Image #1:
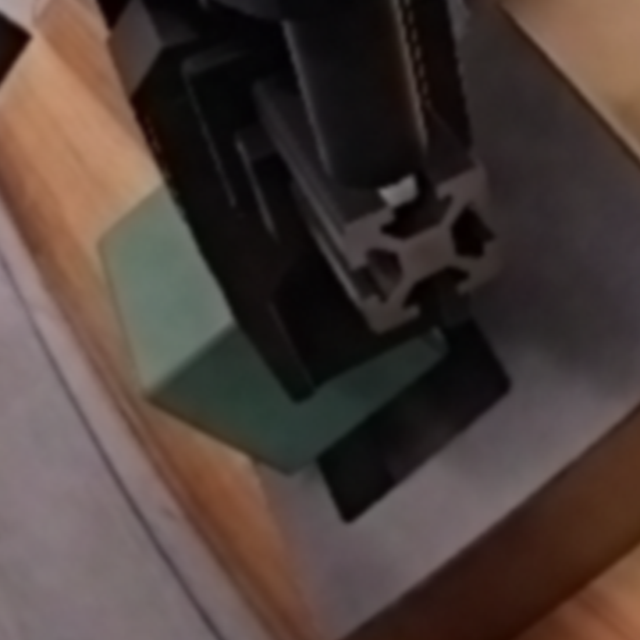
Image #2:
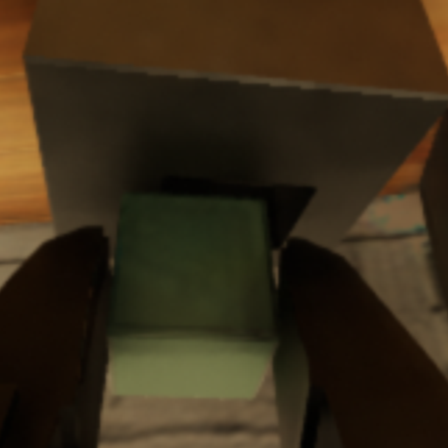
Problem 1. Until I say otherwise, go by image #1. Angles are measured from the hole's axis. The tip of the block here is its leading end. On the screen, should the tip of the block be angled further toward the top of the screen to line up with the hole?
Yes

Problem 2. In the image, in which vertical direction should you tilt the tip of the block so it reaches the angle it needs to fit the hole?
Up

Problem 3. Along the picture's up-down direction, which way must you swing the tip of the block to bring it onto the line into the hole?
Upward

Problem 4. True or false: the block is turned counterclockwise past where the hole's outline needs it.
True

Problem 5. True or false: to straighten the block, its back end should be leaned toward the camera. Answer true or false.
false

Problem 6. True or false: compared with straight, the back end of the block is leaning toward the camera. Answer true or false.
true

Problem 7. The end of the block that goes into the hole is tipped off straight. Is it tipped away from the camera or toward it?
away

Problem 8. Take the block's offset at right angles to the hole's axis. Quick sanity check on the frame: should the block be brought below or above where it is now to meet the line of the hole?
Below

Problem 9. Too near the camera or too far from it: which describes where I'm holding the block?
Too far from it.

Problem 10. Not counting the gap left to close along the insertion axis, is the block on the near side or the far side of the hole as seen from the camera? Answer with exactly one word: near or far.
far

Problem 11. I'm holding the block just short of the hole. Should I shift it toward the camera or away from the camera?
I should shift it toward the camera.
